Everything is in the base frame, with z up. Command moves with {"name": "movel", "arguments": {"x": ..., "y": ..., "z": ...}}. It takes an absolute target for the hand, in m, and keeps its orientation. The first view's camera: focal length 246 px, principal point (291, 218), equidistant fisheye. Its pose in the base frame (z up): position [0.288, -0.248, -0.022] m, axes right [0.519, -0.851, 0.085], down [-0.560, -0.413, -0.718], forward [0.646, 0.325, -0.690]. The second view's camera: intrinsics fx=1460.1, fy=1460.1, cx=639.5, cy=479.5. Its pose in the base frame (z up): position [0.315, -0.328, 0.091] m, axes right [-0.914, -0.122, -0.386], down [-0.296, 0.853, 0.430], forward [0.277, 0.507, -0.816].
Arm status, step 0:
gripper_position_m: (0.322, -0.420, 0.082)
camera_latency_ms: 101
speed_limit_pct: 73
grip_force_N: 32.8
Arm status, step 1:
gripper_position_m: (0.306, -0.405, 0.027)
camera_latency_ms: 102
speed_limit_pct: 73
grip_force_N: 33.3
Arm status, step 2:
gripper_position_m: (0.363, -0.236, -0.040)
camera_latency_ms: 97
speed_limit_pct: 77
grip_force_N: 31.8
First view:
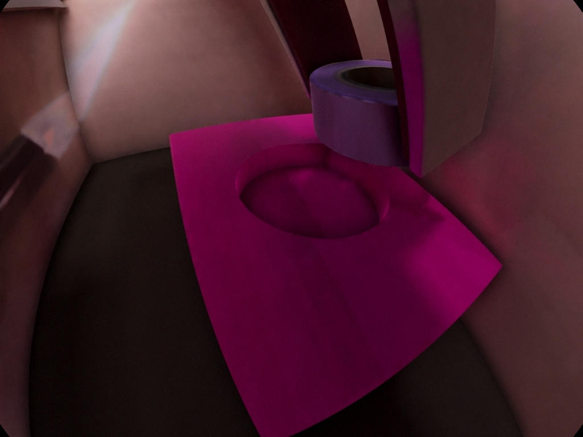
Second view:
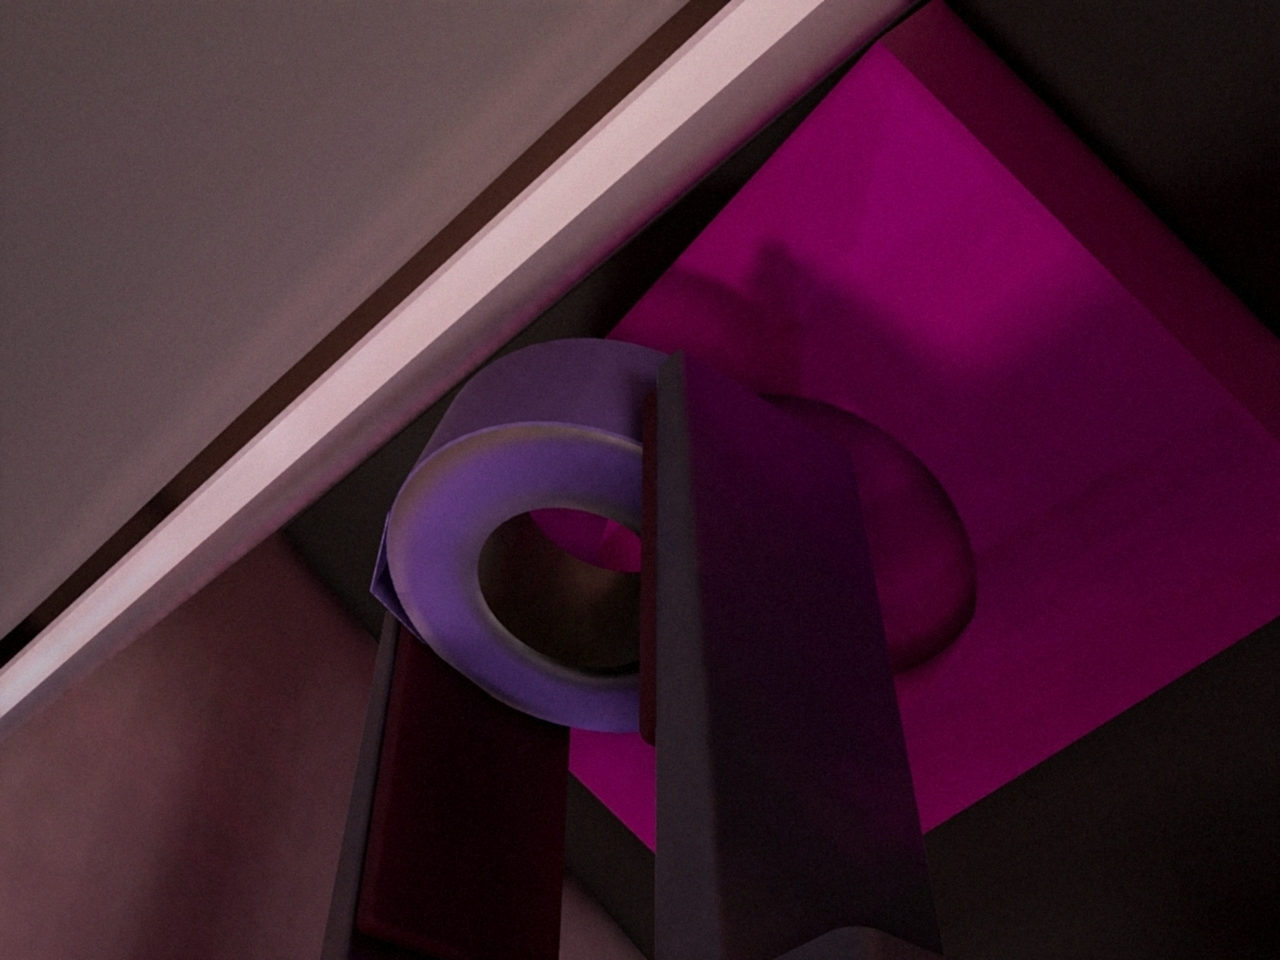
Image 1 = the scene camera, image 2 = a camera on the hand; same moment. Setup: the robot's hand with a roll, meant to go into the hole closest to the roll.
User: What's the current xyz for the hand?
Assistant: (0.363, -0.236, -0.040)
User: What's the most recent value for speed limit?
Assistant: 77%
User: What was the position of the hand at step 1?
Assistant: (0.306, -0.405, 0.027)
